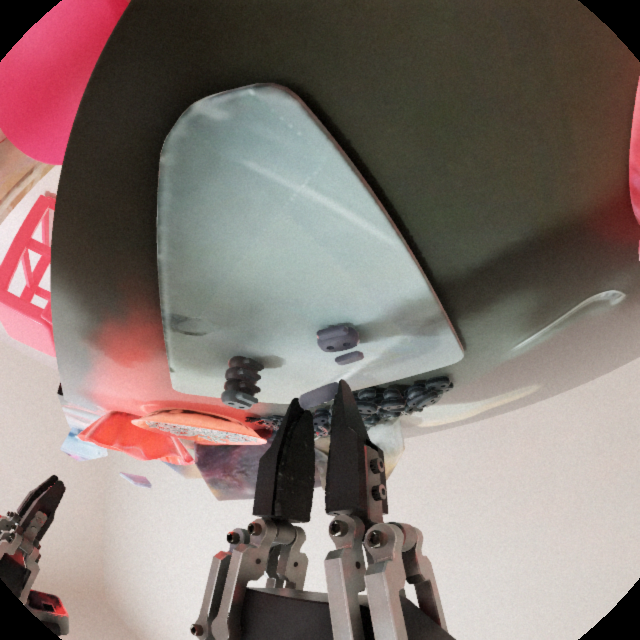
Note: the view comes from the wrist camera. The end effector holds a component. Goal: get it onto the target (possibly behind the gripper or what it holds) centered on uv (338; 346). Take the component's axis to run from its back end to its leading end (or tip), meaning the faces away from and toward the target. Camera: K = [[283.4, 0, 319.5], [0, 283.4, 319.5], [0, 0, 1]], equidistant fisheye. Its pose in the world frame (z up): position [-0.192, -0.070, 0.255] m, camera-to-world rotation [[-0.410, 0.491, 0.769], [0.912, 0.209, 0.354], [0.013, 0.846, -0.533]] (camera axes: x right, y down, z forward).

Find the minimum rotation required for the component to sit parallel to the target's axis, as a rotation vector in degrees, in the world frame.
[23, -4, 0]
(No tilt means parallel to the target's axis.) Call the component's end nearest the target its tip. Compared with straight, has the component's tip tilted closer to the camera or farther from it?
Closer to the camera.
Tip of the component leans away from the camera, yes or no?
No
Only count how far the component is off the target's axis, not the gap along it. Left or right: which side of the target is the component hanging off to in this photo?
left
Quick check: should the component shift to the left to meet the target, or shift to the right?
It should shift to the right.
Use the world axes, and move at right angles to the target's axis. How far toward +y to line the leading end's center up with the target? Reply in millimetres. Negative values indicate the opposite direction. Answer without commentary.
10.1
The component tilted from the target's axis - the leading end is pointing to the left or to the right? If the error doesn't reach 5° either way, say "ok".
Left
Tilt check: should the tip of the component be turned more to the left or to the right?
right
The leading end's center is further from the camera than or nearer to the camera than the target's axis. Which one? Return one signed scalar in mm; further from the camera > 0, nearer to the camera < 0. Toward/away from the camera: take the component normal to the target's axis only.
-1.4
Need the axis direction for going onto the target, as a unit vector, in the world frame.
[0.00, 0.00, -1.00]
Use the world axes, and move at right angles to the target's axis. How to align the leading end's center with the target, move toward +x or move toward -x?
-x
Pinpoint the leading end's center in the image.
(318, 388)
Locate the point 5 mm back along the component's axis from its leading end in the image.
(321, 398)
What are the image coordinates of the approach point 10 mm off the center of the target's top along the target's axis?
(339, 364)
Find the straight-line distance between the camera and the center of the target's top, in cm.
14.5 cm
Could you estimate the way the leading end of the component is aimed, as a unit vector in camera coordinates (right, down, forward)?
[-0.35, -0.89, 0.29]
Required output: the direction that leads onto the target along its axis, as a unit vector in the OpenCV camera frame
[-0.01, -0.85, 0.53]
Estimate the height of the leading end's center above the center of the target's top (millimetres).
23.0
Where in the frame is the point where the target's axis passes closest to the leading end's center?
(340, 389)
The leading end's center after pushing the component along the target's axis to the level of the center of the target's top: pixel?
(317, 345)
